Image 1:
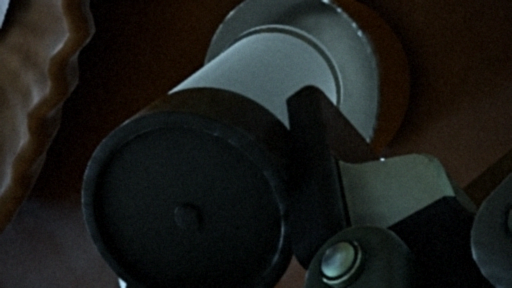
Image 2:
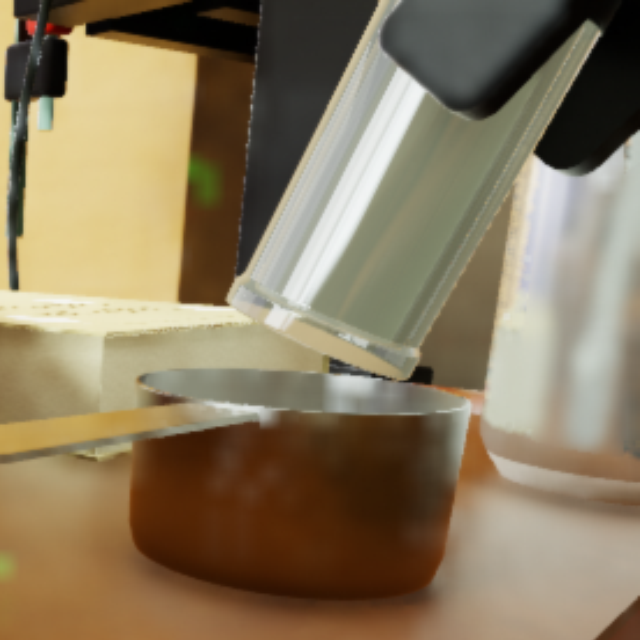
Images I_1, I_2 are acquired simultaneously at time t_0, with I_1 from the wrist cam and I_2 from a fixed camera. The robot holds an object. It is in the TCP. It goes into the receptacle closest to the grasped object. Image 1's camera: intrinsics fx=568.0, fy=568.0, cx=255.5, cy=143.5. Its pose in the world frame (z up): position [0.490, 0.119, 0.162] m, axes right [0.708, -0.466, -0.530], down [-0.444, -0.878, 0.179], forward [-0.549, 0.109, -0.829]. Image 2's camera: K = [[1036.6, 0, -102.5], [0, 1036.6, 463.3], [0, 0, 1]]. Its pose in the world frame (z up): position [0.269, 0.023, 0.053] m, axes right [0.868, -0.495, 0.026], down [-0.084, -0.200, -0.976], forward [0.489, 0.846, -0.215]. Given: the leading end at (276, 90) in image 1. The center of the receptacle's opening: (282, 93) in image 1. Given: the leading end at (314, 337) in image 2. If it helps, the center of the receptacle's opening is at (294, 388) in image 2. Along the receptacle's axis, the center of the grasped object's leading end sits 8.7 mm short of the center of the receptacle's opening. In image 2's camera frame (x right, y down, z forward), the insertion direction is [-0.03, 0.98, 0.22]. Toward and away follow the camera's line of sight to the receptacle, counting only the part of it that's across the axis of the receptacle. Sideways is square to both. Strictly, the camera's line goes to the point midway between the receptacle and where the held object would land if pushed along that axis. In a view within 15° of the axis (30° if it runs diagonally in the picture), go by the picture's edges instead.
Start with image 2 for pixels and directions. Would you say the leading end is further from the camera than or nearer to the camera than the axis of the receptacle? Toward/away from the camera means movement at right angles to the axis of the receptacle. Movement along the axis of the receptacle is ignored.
further

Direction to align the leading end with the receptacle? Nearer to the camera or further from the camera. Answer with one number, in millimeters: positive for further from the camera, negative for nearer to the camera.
-2.7

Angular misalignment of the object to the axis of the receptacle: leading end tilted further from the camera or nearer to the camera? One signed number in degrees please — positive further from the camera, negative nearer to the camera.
2

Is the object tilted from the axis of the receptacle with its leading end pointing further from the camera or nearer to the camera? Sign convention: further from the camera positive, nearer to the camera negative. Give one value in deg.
2

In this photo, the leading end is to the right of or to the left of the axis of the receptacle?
right

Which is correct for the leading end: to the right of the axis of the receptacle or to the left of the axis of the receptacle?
right

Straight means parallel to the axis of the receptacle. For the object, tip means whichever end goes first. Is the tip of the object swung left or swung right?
It's swung left.

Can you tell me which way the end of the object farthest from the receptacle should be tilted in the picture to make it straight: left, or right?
Left
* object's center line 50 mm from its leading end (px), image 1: (223, 166)
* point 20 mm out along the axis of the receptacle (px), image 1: (241, 102)
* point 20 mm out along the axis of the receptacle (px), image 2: (307, 271)
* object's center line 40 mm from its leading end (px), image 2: (437, 110)
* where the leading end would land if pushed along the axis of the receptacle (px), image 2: (309, 387)
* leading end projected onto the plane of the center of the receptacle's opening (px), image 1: (293, 87)
